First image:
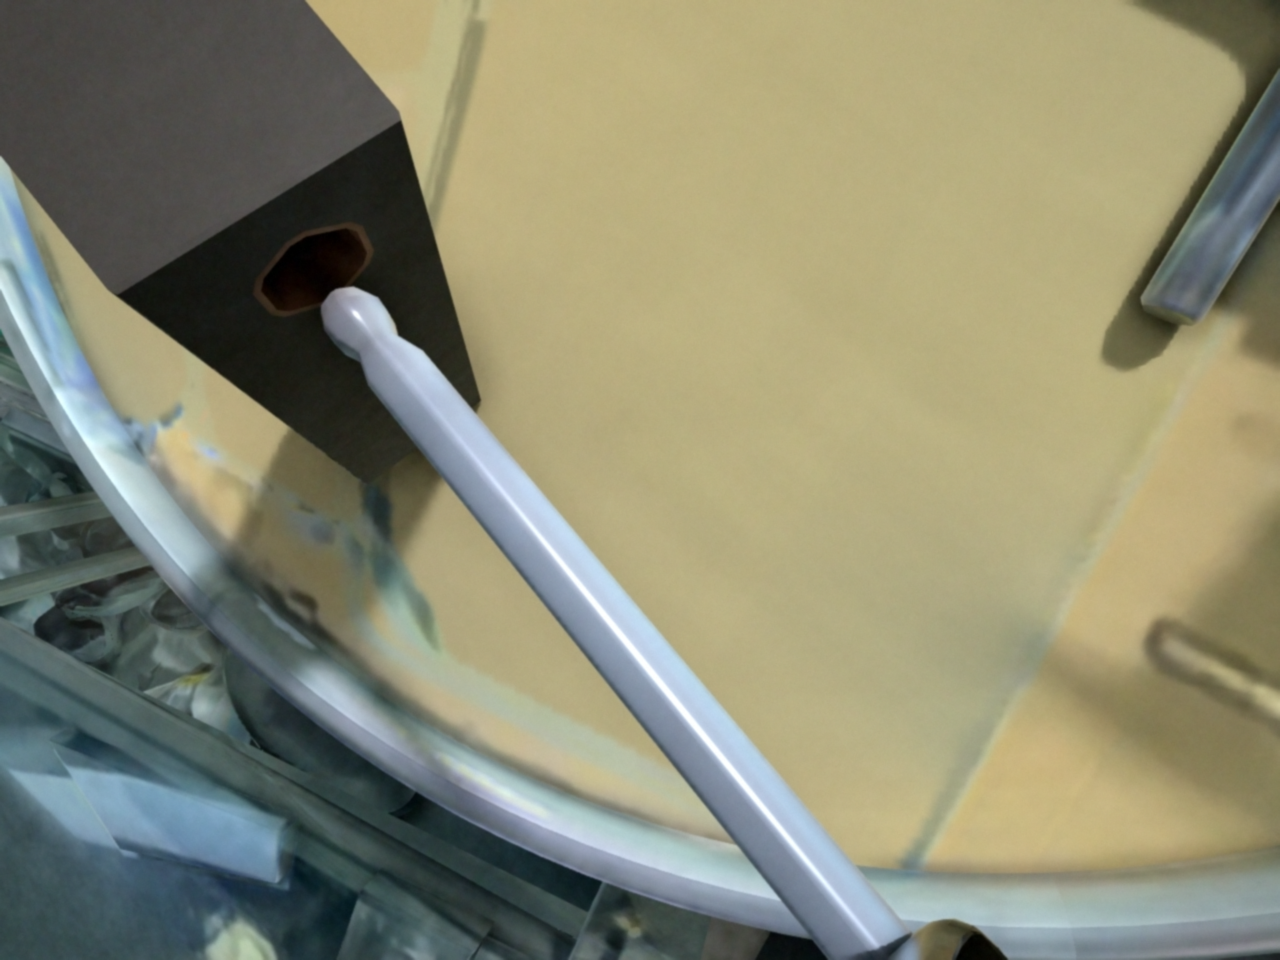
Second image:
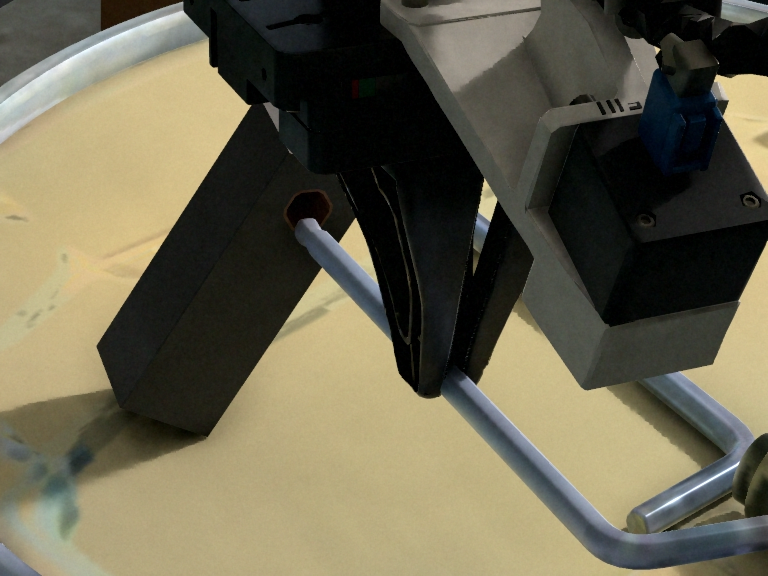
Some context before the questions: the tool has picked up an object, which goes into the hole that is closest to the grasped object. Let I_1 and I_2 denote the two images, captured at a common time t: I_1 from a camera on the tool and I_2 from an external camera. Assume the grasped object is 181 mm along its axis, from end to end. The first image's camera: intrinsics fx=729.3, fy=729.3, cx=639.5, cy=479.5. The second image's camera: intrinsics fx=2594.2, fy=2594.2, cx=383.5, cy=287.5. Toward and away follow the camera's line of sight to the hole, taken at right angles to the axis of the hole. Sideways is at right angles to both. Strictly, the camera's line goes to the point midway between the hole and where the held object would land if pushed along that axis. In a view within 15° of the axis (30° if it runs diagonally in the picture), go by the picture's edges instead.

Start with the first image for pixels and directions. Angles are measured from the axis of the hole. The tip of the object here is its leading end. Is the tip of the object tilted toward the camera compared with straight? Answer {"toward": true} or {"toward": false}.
{"toward": false}

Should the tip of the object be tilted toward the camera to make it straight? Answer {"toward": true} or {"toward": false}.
{"toward": true}

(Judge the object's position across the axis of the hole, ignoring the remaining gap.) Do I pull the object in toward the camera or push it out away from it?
Pull it in toward the camera, 3.7 mm.

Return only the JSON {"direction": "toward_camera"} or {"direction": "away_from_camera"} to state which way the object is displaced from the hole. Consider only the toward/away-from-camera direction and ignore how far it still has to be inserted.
{"direction": "away_from_camera"}
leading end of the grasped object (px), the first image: (342,304)
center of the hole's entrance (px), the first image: (316,271)
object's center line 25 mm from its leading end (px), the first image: (482,473)
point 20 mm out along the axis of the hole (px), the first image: (440,421)
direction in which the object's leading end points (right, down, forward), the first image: [-0.65, -0.72, 0.24]
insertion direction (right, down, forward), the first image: [-0.64, -0.76, 0.06]
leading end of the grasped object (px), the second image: (303,227)
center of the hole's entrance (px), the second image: (308,210)
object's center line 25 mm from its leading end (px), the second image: (340,265)
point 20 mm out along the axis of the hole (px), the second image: (330,252)
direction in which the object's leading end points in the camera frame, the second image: [-0.39, -0.40, 0.83]
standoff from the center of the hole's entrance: 2.5 mm
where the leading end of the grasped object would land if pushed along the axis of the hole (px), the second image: (300,222)
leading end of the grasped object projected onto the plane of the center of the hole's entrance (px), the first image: (328,286)
